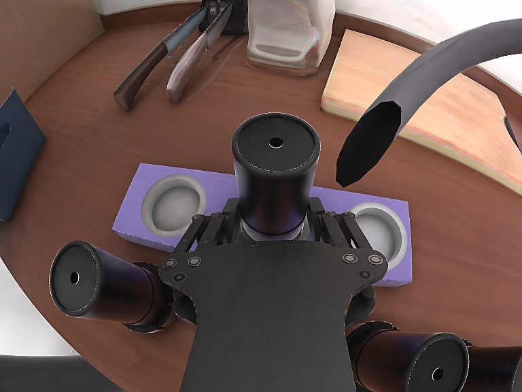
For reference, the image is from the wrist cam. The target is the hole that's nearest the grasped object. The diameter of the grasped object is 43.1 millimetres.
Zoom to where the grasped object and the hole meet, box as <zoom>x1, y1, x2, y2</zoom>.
<zoom>140, 120, 330, 310</zoom>
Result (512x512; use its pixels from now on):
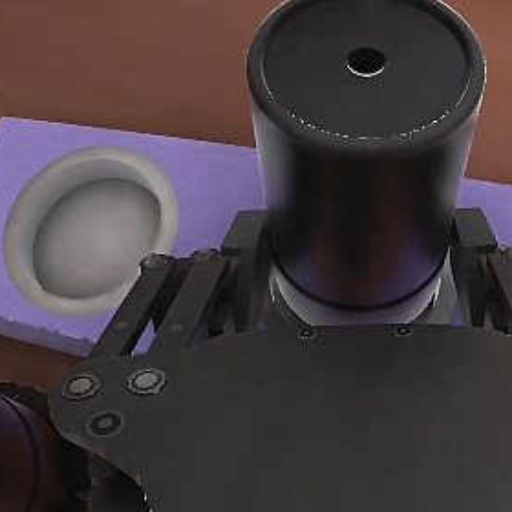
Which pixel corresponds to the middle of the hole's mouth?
[354, 271]
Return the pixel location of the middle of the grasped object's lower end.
[357, 260]
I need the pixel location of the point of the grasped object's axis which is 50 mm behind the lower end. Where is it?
[362, 144]
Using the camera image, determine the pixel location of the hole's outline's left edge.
[268, 267]
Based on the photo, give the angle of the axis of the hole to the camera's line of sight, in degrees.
22.5 deg
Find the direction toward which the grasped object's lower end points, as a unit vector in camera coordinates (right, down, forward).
[0.02, 0.52, 0.85]
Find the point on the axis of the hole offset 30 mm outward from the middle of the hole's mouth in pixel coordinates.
[356, 220]
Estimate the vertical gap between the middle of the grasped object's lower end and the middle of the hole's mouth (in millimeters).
7.1 mm
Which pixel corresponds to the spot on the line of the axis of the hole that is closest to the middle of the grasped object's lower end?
[355, 260]
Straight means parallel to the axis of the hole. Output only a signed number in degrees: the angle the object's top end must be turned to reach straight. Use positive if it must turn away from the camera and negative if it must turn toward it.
-3.2
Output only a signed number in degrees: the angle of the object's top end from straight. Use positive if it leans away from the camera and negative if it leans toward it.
3.2
